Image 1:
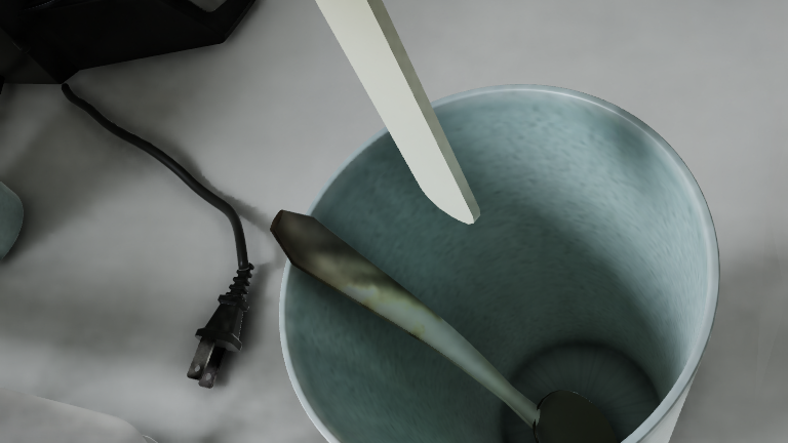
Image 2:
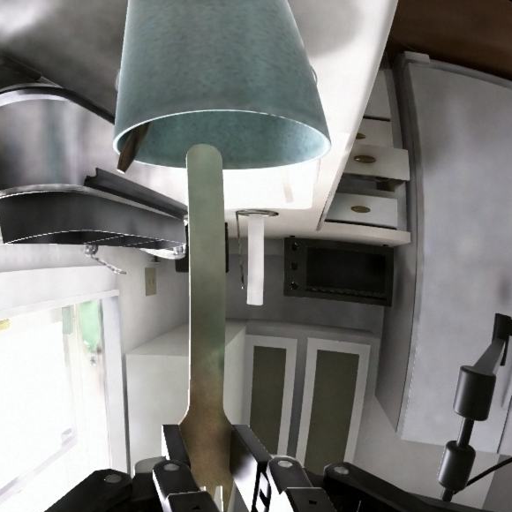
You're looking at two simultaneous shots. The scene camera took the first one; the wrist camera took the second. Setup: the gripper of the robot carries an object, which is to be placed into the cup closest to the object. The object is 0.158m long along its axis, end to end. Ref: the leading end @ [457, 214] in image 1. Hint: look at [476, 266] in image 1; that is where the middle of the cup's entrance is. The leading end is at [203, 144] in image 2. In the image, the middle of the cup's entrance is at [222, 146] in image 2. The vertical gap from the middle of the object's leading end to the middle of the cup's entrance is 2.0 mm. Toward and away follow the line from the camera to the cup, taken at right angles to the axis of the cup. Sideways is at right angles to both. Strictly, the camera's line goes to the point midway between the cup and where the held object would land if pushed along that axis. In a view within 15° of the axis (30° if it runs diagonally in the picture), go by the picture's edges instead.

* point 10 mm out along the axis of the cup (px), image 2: [223, 168]
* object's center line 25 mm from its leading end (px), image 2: [206, 202]
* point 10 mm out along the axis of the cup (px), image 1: [461, 244]

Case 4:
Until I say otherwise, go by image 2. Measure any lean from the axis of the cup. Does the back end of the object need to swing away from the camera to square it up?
Yes

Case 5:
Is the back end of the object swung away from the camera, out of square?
No
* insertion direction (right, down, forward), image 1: [0.36, 0.46, 0.81]

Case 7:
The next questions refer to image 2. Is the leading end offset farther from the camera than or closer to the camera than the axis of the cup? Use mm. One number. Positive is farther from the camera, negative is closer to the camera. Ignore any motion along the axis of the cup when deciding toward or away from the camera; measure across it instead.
-9

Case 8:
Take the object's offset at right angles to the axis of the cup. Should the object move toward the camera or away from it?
away
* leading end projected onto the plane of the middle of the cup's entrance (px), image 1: [460, 218]
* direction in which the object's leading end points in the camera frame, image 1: [0.34, 0.52, 0.79]

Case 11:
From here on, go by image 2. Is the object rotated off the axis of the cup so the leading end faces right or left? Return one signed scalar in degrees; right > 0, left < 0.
0
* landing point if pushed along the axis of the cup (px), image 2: [203, 140]
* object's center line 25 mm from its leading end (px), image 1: [420, 141]

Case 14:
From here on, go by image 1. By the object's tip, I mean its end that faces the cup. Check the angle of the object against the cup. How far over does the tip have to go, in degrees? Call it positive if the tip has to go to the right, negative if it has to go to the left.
+3°

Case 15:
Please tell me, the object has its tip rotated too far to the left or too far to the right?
Too far to the left.
